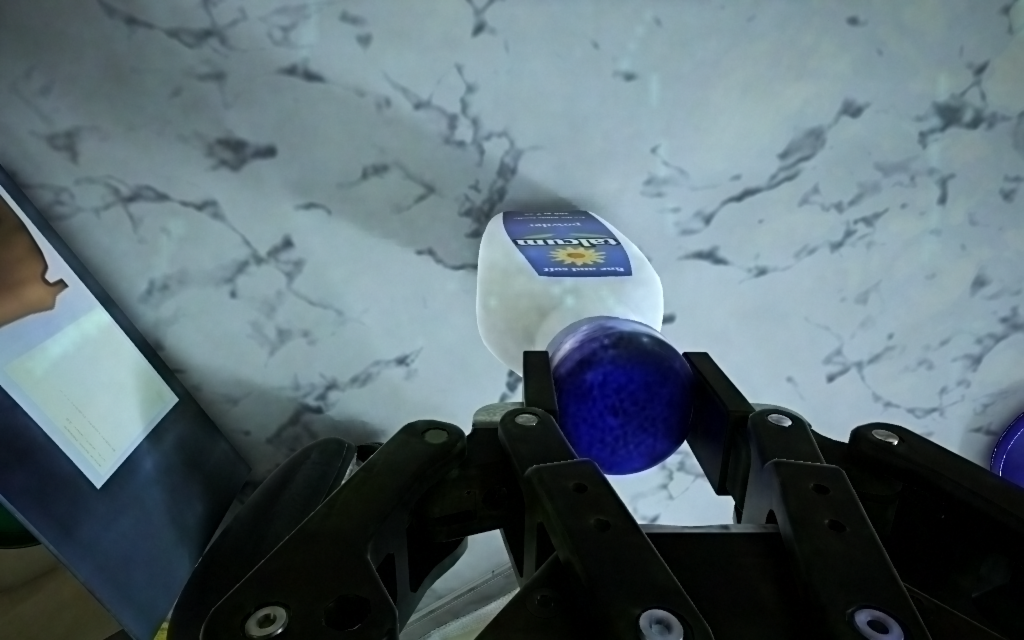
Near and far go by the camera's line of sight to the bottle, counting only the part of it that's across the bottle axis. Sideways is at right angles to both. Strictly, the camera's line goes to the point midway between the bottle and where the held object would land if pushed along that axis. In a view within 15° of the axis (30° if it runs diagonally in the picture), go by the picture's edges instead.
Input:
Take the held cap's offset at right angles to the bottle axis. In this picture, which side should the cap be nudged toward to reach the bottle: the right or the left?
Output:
It should be nudged toward the left.

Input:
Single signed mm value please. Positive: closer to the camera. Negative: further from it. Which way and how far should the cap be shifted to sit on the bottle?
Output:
-2.6

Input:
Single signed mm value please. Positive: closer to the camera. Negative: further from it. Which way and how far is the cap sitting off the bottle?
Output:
2.6

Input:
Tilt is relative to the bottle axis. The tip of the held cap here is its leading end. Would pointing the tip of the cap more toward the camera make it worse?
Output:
No
